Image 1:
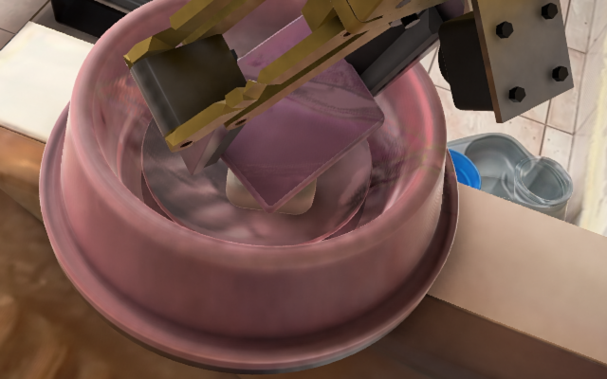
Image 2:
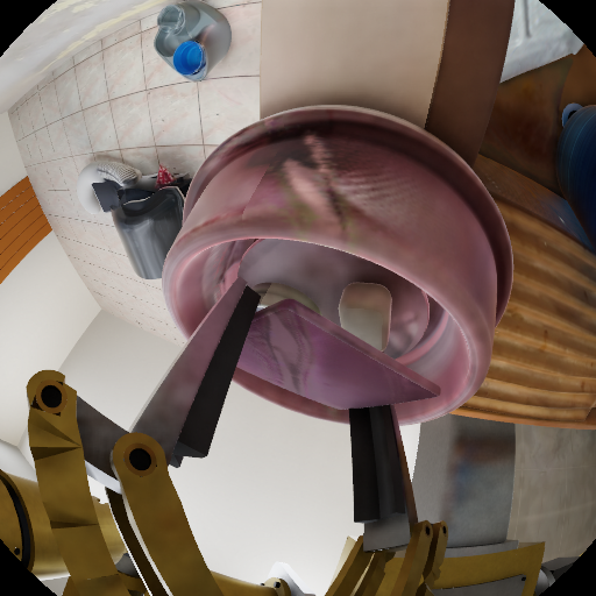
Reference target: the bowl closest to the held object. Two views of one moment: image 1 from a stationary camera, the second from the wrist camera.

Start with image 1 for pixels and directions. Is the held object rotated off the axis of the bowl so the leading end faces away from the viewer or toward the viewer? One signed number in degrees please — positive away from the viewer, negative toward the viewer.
0

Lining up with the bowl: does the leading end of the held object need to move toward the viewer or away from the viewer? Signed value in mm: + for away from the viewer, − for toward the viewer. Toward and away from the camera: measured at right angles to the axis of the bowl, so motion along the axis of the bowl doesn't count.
6

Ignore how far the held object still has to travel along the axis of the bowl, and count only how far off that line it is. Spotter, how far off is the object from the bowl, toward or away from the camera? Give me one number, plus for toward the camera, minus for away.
+6 mm

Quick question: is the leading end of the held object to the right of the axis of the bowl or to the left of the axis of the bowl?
Right

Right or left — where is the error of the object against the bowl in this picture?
Right
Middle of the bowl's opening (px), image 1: (263, 99)
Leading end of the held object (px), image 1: (289, 110)
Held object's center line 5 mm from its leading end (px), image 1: (290, 102)
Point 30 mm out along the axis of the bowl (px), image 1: (270, 49)
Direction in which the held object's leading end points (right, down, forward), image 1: [-0.13, 0.57, 0.82]
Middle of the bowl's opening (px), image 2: (306, 369)
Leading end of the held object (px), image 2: (312, 362)
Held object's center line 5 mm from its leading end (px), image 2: (309, 371)
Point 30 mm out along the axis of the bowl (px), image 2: (286, 425)
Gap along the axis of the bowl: 2 mm
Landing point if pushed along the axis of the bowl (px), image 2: (313, 358)
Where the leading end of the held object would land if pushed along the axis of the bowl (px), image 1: (289, 112)
